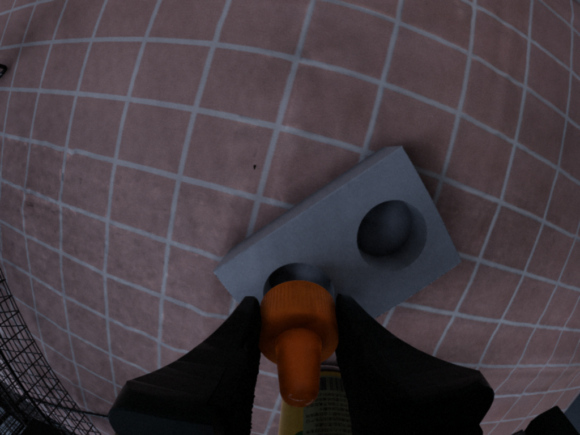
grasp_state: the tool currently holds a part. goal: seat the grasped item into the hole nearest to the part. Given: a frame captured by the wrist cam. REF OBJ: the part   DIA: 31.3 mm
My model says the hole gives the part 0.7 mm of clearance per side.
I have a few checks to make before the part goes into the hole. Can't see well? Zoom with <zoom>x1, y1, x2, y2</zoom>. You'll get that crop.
<zoom>180, 205, 410, 435</zoom>
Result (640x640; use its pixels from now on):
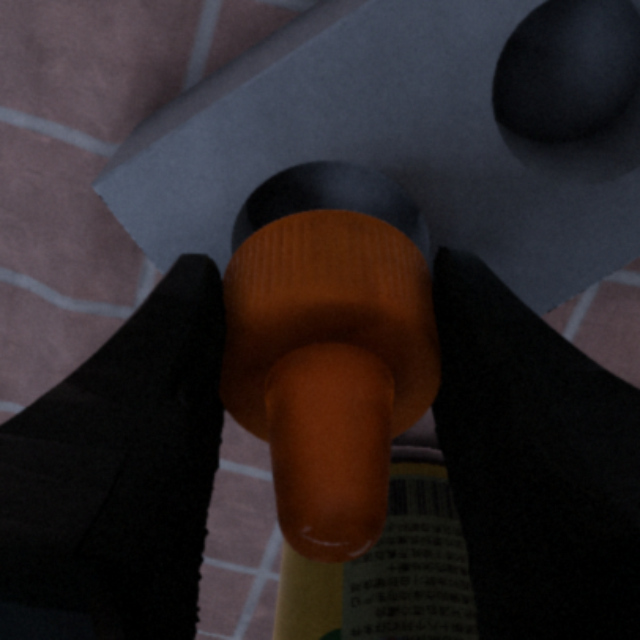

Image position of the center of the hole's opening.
(329, 252)

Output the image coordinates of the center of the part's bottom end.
(326, 294)

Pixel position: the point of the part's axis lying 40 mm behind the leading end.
(335, 511)

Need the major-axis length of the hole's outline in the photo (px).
198 px

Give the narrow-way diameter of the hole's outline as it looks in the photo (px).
172 px

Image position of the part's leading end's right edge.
(430, 295)

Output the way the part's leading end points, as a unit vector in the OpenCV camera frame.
[0.00, -0.34, 0.94]

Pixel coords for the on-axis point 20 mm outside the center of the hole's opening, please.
(325, 317)

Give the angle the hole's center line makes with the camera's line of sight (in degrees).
28°

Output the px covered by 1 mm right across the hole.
6.1

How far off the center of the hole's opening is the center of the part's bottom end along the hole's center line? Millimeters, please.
14.0 mm

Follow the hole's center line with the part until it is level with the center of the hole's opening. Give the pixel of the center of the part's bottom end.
(329, 251)

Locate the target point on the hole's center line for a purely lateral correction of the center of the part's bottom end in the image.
(327, 295)

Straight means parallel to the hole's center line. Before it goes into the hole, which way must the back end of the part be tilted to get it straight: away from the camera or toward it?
The back end must be tilted 7° toward the camera.

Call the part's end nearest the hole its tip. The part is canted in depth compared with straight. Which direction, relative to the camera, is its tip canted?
Toward the camera

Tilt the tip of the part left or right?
Right

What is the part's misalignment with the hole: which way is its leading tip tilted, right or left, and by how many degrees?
Left, 4 degrees
